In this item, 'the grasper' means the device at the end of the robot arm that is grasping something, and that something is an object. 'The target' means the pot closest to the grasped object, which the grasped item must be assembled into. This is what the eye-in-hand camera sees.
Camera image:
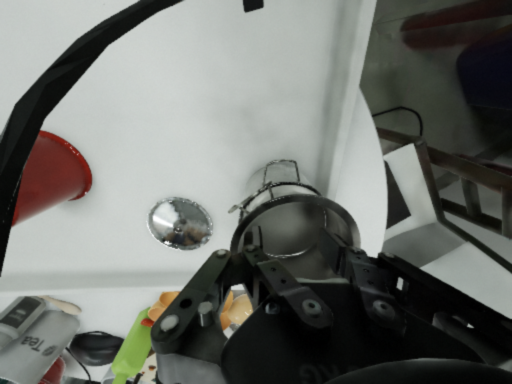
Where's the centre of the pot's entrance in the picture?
(284, 224)
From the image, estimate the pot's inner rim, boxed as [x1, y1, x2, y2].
[241, 185, 328, 257]
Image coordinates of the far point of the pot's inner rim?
(293, 255)
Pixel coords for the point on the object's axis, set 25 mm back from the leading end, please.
(290, 239)
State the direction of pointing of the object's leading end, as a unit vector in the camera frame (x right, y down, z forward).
[-0.02, -0.37, 0.93]
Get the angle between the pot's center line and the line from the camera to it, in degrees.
38
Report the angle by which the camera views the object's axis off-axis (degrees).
33
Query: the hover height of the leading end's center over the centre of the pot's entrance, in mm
4.4
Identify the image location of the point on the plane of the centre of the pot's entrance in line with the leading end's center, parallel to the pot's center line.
(284, 221)
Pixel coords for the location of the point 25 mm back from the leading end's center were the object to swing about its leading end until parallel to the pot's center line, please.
(290, 240)
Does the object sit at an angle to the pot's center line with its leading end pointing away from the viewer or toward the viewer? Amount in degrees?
4° away
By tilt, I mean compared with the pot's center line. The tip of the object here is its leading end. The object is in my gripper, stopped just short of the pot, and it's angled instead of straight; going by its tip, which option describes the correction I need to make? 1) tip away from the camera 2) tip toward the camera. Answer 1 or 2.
2
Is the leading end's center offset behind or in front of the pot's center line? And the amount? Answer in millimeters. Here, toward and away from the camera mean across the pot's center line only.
4.5 mm in front
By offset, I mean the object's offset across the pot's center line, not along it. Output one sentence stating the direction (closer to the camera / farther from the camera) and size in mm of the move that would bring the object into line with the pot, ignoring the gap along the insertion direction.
Move it 4.5 mm farther from the camera.
